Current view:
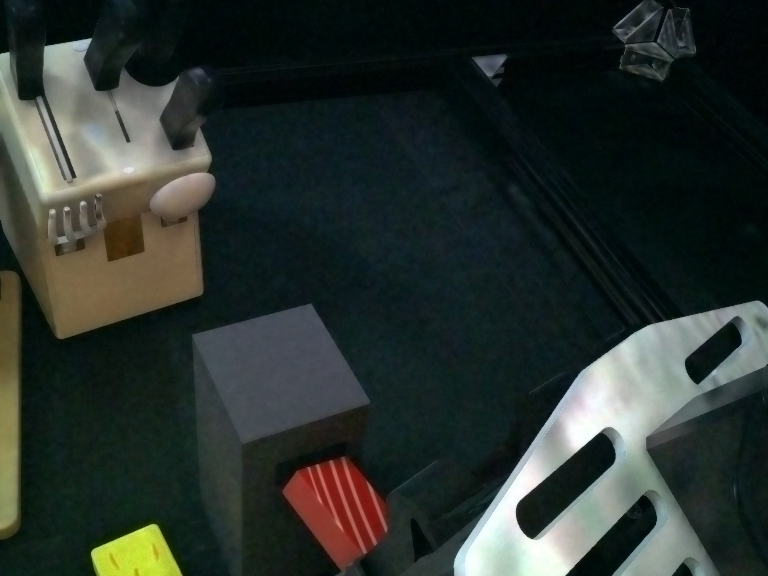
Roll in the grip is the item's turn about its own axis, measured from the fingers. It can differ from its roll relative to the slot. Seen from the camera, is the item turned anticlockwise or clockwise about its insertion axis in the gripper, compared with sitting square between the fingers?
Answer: Clockwise
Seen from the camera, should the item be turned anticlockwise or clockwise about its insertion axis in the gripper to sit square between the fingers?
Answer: Anticlockwise
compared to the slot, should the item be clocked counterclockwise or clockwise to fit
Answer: counterclockwise
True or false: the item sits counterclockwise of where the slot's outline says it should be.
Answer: False.
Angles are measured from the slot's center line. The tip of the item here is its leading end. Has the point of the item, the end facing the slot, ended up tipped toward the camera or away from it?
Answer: Toward the camera
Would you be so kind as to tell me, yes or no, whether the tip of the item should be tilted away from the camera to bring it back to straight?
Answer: Yes
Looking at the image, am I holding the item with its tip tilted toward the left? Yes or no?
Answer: Yes
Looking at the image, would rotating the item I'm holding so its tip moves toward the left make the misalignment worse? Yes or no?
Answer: Yes
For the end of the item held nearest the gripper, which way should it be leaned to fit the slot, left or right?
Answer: left
